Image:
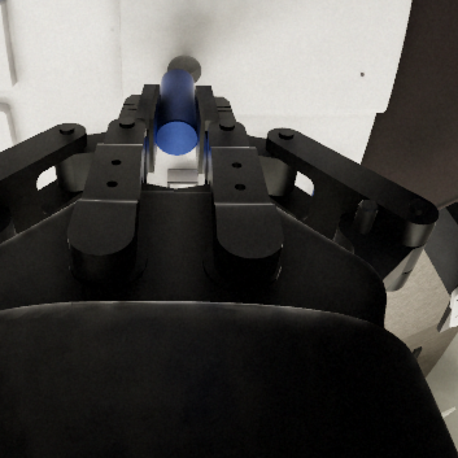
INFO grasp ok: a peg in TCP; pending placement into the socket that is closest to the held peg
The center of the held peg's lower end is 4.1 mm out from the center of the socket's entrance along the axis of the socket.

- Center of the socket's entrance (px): (184, 71)
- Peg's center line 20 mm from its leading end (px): (177, 102)
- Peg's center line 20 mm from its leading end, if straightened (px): (176, 103)
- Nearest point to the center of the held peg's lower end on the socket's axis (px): (184, 74)
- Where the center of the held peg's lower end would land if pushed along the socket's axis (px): (177, 79)
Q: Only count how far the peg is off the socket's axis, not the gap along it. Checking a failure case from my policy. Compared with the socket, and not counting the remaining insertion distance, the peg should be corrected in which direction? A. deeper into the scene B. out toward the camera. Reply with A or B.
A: B
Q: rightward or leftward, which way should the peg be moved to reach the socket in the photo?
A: rightward
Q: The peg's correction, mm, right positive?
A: 3.3 mm
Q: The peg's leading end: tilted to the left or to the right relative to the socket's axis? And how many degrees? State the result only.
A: 0 deg
